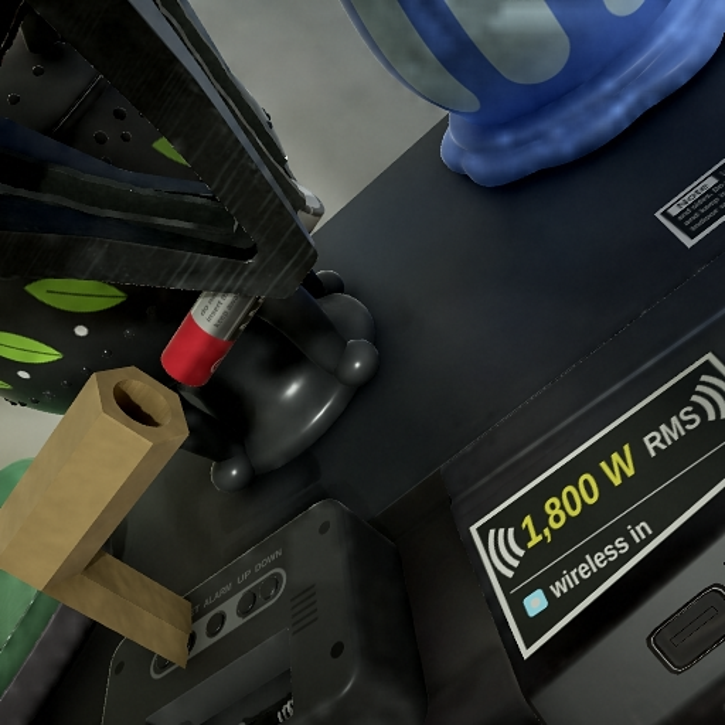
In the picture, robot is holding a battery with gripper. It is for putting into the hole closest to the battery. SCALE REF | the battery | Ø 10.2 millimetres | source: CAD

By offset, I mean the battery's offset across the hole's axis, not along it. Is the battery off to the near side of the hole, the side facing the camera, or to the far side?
near
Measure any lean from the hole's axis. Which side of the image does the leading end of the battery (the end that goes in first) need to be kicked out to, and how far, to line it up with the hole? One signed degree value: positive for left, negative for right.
2°
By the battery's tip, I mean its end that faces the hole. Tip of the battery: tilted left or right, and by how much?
Right by 2°
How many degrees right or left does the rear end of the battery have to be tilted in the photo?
2° right.
